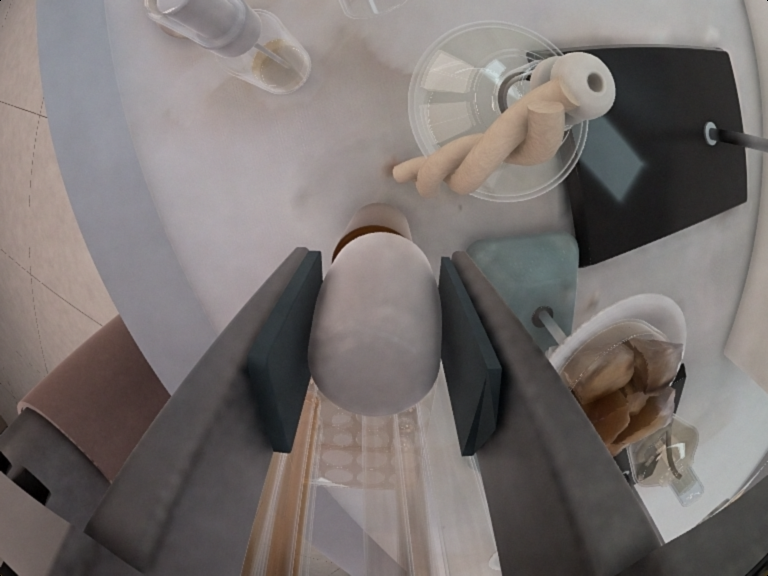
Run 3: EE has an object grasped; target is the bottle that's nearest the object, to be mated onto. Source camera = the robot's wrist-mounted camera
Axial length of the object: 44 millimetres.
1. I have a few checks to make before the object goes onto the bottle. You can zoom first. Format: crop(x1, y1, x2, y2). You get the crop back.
crop(250, 180, 550, 480)
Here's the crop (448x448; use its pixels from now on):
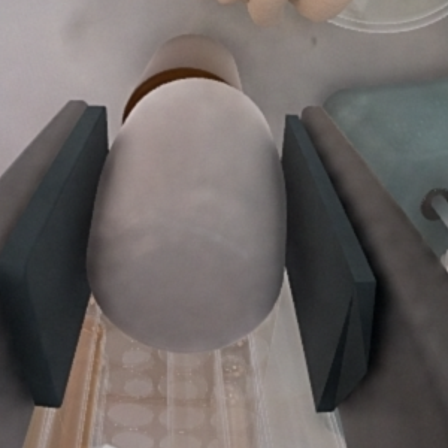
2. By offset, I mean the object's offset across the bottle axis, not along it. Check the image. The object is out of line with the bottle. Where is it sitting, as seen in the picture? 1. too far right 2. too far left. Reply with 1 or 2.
1
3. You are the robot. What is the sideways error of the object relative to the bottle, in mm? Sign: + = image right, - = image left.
+2.4 mm
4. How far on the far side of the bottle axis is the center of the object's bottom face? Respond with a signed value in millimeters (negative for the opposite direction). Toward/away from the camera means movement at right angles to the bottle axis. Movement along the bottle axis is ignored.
-5.3
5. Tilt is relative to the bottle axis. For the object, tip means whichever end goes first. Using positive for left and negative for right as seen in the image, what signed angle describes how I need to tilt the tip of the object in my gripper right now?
2°
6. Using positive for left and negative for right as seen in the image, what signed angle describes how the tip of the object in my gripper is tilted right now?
-2°
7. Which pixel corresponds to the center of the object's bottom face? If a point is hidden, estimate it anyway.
x=196, y=152
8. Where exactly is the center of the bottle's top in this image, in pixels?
x=186, y=134
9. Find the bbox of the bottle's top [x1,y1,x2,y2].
[125, 73, 246, 190]
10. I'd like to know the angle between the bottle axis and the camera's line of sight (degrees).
20
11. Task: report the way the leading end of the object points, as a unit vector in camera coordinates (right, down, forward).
[0.03, -0.39, 0.92]
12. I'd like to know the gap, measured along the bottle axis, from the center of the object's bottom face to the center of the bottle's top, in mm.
23.6
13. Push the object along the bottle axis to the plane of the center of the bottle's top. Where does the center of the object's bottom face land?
x=197, y=114
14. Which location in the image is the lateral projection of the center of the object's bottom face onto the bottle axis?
x=182, y=176
